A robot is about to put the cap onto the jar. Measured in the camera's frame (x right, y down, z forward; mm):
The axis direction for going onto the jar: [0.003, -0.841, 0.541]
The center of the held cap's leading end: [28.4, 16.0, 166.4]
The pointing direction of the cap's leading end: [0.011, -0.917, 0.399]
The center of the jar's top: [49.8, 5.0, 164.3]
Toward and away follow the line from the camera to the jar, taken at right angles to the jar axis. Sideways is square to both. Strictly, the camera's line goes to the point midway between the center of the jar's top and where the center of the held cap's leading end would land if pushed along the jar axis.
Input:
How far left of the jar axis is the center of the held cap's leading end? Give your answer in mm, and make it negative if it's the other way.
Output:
22.6
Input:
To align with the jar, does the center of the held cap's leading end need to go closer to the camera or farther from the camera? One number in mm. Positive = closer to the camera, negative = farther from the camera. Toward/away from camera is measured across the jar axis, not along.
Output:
1.9
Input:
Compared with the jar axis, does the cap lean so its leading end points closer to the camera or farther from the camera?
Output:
closer
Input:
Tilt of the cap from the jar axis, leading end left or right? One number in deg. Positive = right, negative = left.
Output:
2.9
